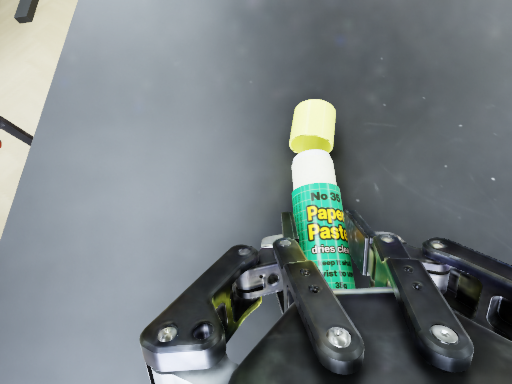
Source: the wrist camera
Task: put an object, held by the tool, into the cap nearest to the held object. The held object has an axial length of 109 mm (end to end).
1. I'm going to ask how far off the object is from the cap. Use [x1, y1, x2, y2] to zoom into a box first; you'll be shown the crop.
[180, 60, 440, 320]
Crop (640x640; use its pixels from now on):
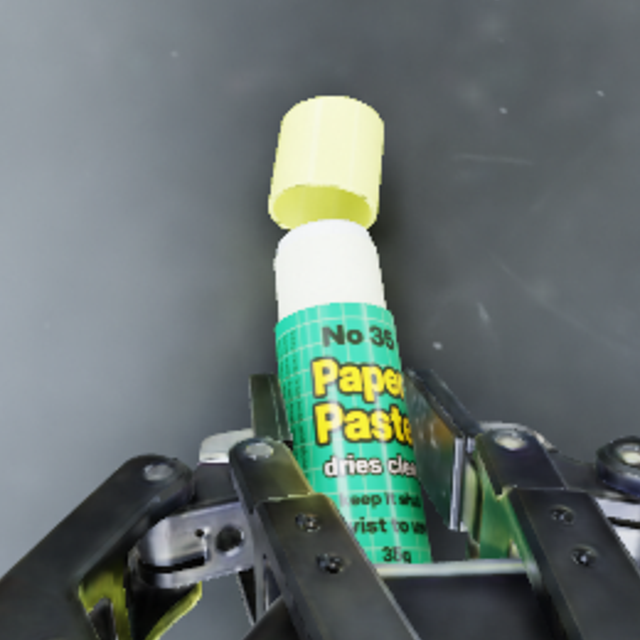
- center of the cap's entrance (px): (321,212)
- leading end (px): (323,243)
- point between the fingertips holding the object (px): (338,408)
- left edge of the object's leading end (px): (277,246)
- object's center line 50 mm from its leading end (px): (344,422)
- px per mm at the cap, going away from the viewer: 1.8
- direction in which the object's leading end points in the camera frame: [-0.02, -0.92, 0.39]
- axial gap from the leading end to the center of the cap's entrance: 12 mm
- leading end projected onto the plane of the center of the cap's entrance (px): (327,204)

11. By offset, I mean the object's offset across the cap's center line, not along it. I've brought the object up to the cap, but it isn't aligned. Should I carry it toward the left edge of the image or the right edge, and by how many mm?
The left edge, 1 mm

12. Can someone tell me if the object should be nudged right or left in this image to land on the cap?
It should be nudged left.

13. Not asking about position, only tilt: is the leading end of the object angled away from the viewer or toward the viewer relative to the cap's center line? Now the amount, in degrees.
away, 2°

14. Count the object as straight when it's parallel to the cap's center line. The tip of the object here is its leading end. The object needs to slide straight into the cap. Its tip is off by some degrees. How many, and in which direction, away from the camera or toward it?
2 degrees, away from the camera.

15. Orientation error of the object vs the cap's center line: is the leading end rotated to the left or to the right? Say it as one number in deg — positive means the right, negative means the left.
-12

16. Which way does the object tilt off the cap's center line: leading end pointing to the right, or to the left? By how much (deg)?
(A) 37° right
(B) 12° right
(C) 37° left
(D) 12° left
D

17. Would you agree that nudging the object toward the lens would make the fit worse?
Yes
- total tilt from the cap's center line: 12°
